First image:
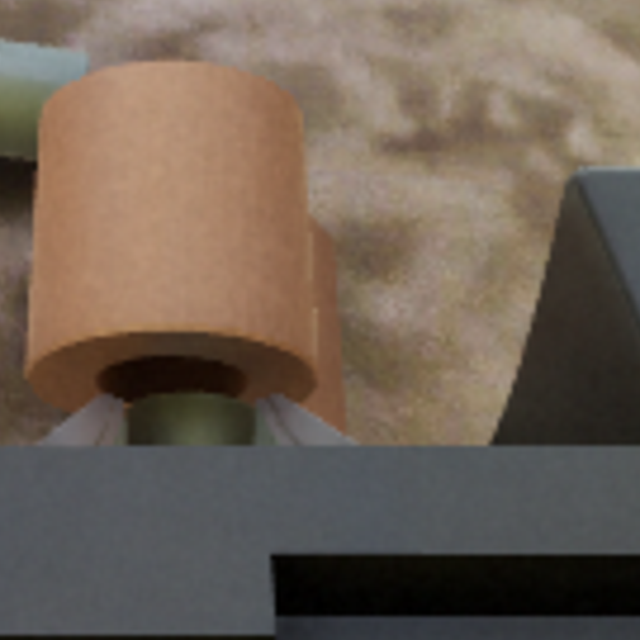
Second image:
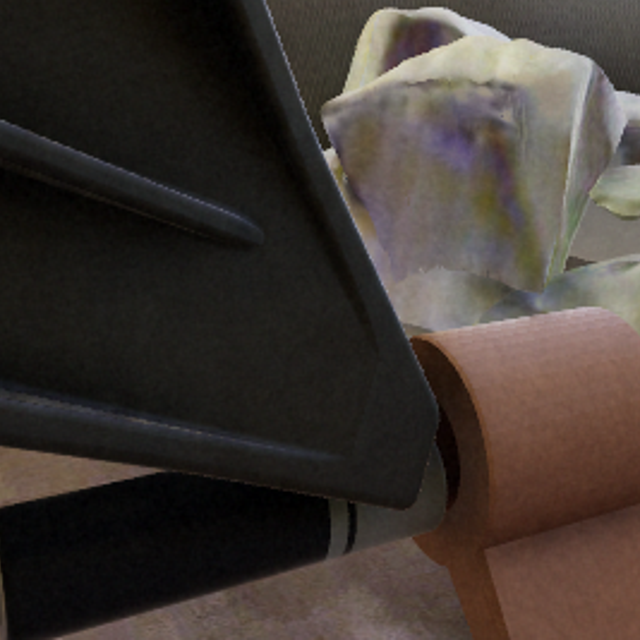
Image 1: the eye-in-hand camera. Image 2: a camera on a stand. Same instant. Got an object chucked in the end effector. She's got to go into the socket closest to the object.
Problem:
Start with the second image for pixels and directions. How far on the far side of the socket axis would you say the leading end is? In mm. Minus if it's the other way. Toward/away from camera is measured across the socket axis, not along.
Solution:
-1.2
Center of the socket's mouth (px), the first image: [172, 382]
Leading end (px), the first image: [190, 401]
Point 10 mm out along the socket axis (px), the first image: [172, 490]
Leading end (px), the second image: [428, 471]
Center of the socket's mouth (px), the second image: [429, 451]
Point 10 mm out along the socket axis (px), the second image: [356, 468]
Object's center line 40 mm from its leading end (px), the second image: [94, 556]
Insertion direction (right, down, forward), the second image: [0.84, -0.08, 0.54]
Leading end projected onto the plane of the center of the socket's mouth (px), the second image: [437, 469]
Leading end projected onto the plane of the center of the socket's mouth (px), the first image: [190, 389]
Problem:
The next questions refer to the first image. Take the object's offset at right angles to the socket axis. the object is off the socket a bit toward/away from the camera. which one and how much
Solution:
away, 1.9 mm
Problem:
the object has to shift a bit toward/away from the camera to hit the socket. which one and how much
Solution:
toward, 1.9 mm
